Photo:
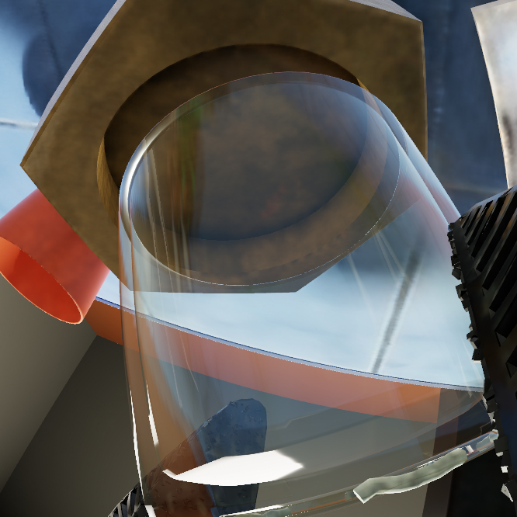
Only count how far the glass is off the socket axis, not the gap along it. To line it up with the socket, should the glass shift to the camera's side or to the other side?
the camera's side
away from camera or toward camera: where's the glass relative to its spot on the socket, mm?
away from camera, 1.1 mm
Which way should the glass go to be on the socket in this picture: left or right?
left
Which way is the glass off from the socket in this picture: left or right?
right
